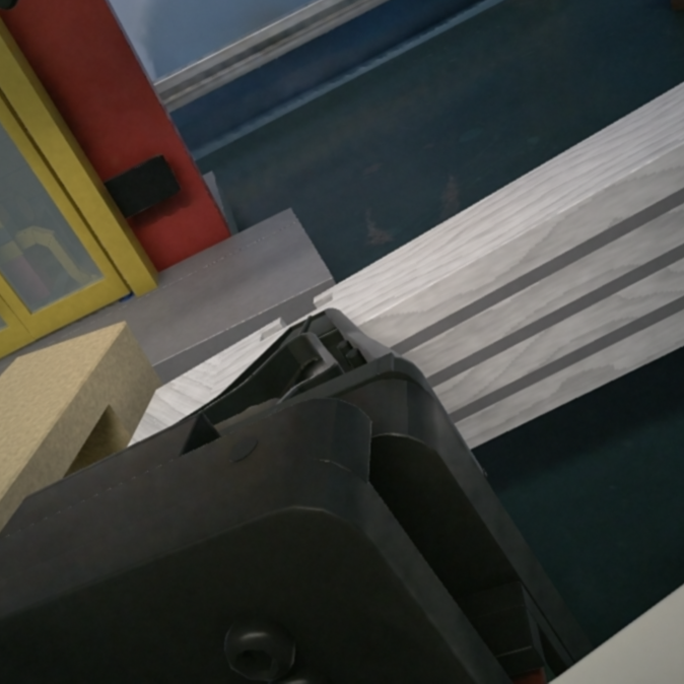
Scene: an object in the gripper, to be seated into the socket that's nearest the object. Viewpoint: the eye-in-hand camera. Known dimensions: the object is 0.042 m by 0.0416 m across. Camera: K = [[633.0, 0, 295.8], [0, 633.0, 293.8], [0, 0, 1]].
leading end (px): [182, 484]
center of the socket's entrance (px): [119, 518]
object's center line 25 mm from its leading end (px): [257, 444]
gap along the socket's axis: 15 mm
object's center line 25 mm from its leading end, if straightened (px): [264, 464]
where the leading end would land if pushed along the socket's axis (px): [137, 496]
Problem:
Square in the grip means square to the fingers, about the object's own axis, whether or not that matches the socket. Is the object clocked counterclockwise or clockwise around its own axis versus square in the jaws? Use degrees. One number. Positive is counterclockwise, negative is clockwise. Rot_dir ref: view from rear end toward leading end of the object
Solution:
-1
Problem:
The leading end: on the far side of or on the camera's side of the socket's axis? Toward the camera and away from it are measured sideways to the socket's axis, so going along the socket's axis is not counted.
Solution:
far side
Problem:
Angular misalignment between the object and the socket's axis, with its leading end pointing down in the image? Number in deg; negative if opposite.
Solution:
+12
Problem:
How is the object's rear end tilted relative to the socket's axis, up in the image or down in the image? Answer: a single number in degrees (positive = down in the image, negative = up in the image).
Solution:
-12
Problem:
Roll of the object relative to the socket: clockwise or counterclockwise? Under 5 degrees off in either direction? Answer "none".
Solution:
none
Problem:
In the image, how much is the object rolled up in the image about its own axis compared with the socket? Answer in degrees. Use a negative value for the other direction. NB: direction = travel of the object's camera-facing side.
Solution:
+4
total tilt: 12 degrees
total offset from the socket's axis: 11 mm
